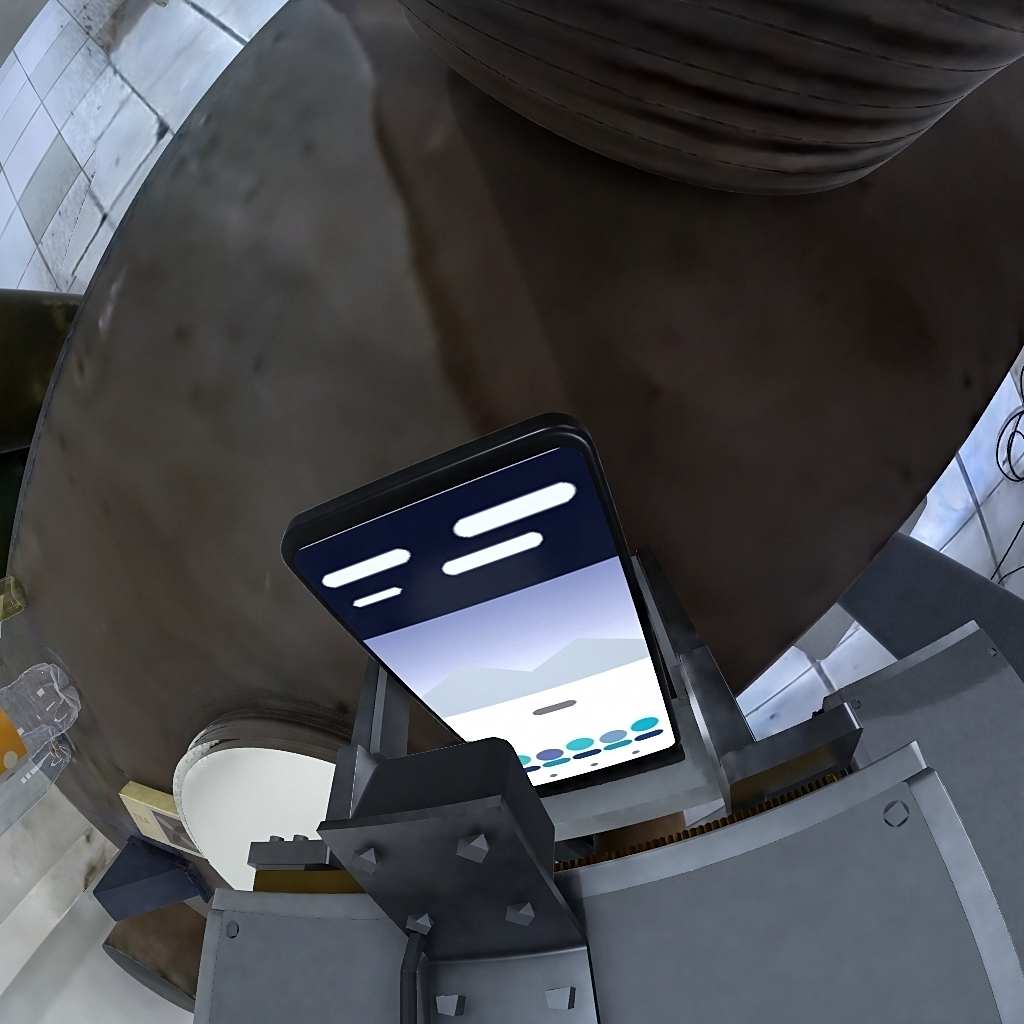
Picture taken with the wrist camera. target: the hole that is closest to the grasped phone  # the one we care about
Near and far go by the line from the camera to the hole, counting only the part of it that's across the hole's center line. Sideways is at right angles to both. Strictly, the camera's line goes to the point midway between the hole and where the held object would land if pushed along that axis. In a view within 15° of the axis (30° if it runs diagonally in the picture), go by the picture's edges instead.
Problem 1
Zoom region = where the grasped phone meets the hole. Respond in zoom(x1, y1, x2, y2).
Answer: zoom(250, 390, 740, 880)
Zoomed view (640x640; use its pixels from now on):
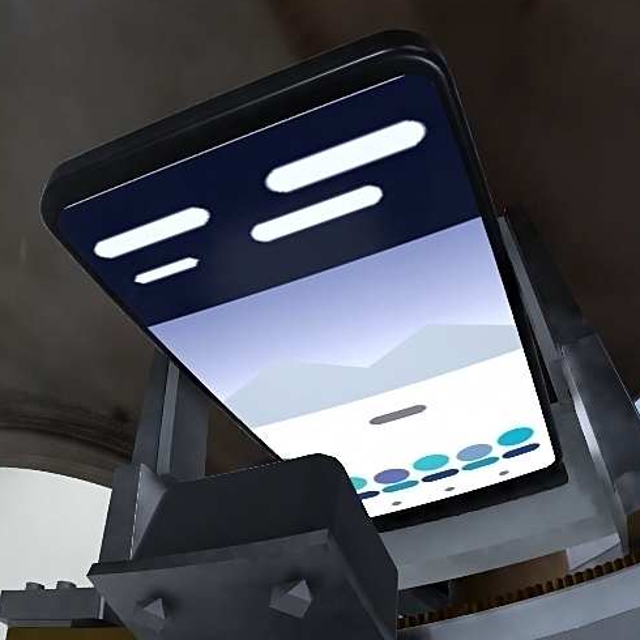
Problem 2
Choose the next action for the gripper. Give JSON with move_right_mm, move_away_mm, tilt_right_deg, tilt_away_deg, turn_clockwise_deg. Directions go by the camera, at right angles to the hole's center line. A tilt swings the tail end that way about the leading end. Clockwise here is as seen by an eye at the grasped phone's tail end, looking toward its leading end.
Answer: {"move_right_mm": -2.2, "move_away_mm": -3.5, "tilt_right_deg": 1, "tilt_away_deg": 3, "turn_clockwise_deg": 2}
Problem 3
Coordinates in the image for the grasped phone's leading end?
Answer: x=455, y=490
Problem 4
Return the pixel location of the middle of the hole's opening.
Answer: x=456, y=503
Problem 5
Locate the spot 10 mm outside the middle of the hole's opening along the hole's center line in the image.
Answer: x=449, y=493
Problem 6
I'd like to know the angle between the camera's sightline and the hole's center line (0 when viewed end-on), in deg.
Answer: 26
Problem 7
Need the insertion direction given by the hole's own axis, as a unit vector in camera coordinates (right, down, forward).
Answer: [0.36, 0.75, 0.55]
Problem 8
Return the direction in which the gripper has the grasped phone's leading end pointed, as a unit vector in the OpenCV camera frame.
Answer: [0.36, 0.72, 0.60]
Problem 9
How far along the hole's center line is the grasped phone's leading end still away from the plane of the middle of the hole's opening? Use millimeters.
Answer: 3 mm
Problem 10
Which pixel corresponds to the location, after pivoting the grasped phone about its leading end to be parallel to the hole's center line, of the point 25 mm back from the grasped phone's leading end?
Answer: x=436, y=460
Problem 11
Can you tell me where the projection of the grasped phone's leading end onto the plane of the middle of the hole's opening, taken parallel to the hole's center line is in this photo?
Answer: x=457, y=493
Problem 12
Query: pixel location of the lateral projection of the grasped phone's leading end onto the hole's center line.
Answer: x=454, y=500
